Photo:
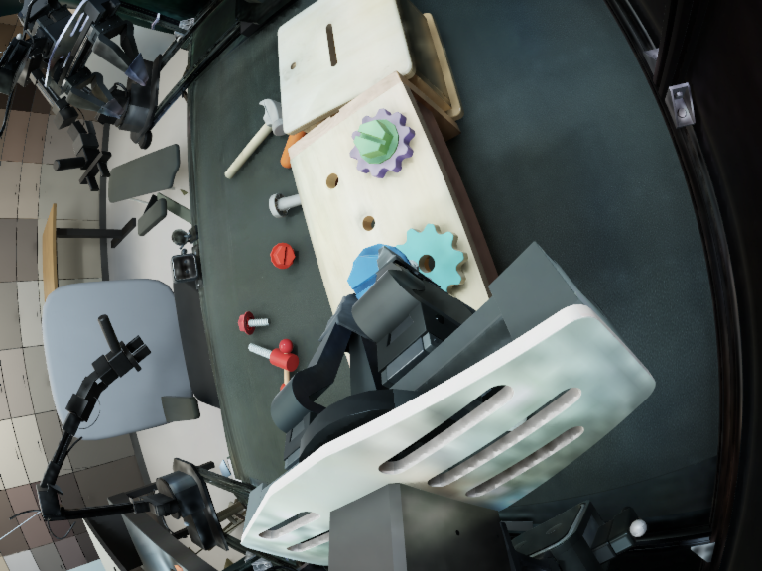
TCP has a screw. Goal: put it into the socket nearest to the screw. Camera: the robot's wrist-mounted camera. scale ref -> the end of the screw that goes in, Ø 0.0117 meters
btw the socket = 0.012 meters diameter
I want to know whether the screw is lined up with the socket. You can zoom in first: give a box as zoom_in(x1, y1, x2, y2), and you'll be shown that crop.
zoom_in(380, 220, 480, 320)
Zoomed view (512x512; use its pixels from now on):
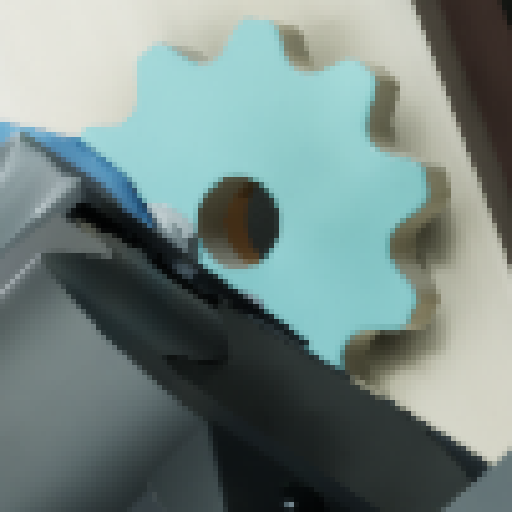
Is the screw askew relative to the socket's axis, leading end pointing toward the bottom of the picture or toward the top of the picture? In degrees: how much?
Can't tell exactly from this view: probably between 16° up and 15° down. A closer look or another angle would help.
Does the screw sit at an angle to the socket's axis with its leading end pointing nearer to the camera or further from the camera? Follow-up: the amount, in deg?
Hard to tell from this view: somewhere between 18° nearer and 13° further. A closer look or another angle would help.
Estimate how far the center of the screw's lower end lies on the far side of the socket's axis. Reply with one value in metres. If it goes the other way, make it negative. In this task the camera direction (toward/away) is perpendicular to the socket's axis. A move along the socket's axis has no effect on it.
0.003
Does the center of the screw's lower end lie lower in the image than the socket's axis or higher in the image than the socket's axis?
lower
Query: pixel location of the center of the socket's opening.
(237, 222)
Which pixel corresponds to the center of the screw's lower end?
(159, 247)
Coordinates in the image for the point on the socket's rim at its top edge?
(237, 175)
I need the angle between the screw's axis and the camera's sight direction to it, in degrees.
21
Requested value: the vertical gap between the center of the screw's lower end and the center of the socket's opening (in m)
0.016
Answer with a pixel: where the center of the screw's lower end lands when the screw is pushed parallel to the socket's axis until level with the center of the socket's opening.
(217, 246)
